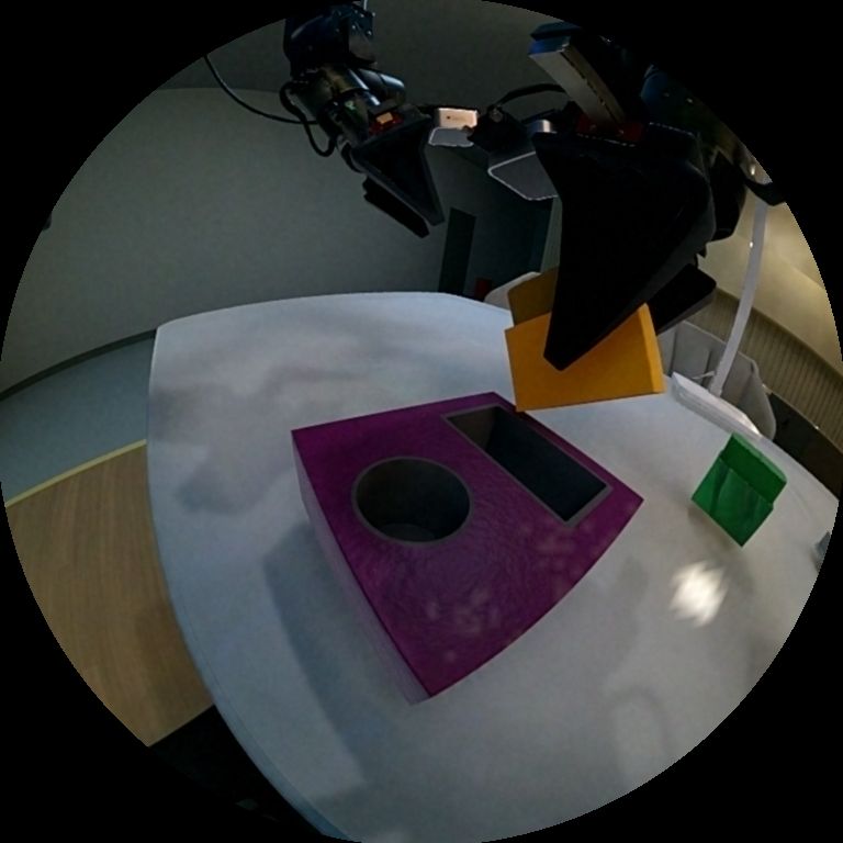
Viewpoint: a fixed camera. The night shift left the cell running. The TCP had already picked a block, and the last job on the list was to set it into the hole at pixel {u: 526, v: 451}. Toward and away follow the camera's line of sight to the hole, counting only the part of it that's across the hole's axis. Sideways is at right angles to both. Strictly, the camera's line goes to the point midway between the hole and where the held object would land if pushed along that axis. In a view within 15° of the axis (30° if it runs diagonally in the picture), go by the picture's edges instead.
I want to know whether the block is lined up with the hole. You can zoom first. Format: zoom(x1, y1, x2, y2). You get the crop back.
zoom(350, 230, 680, 560)
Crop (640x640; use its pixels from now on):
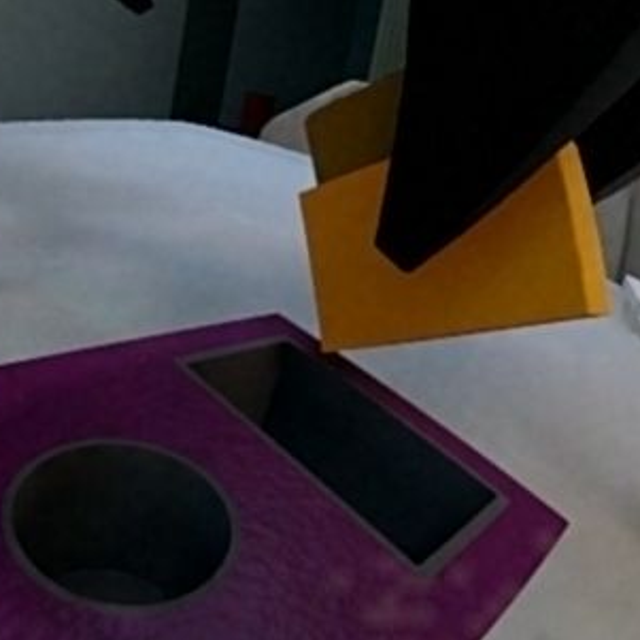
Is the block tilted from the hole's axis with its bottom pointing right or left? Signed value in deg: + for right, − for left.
30
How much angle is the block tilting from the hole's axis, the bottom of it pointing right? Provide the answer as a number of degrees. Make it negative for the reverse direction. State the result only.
30
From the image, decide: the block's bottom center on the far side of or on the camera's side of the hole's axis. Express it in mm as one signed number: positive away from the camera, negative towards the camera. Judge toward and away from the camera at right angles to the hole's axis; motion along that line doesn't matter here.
24.7
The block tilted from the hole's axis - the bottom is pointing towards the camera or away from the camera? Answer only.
towards
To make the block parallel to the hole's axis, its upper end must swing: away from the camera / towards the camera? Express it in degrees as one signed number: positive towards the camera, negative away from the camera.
21
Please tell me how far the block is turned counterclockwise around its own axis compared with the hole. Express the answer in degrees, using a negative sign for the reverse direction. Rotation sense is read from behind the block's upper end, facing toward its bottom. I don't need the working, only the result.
1
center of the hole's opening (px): (341, 428)
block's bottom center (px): (469, 333)
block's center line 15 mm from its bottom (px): (458, 265)
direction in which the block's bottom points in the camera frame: [0.12, 0.99, -0.02]
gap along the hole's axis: 20.6 mm
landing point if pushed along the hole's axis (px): (435, 411)
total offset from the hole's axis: 30.4 mm
